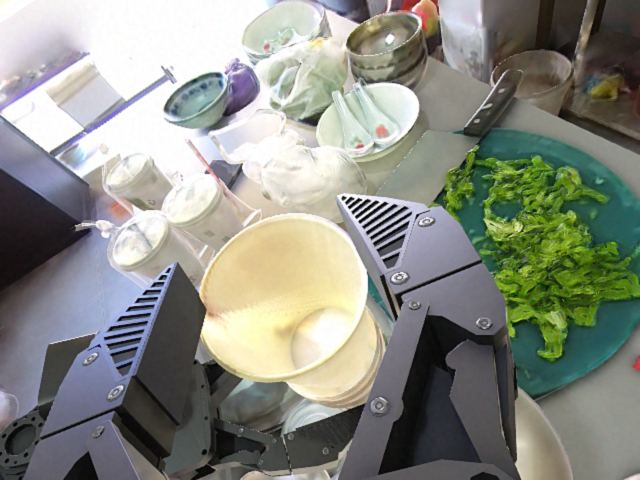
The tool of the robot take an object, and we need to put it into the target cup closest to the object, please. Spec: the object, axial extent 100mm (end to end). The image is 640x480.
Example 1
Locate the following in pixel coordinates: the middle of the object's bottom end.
[329, 346]

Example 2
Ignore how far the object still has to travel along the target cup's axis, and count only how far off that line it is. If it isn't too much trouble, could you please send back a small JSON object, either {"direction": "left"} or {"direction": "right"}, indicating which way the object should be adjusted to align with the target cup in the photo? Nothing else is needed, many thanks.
{"direction": "left"}

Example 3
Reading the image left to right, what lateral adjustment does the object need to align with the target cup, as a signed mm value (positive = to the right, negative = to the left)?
-9 mm

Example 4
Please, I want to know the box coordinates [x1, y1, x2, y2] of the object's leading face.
[292, 309, 368, 388]

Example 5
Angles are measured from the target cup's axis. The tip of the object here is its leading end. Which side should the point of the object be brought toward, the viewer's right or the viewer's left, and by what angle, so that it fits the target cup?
The viewer's right, 6°

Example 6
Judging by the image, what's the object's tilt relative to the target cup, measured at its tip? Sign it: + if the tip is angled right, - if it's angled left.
-6°

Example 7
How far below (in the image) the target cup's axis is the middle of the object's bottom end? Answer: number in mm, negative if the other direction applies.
11

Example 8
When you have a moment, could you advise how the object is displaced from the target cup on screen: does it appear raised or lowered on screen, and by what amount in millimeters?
Lowered, 11 mm

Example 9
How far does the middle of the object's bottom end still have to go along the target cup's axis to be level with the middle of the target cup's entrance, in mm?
19 mm

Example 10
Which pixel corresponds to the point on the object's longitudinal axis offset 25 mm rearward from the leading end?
[319, 335]

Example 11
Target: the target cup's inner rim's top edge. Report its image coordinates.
[325, 294]

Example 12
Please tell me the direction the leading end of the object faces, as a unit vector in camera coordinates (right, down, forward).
[0.25, 0.51, 0.82]

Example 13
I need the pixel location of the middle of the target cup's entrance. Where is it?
[325, 341]

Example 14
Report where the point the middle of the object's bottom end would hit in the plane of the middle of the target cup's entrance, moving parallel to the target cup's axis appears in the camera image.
[338, 355]

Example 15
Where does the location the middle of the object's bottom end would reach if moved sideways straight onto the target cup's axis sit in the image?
[316, 333]

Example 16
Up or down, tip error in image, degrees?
Up 3°

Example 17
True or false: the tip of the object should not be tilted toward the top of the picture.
True

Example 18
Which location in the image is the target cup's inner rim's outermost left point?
[278, 347]
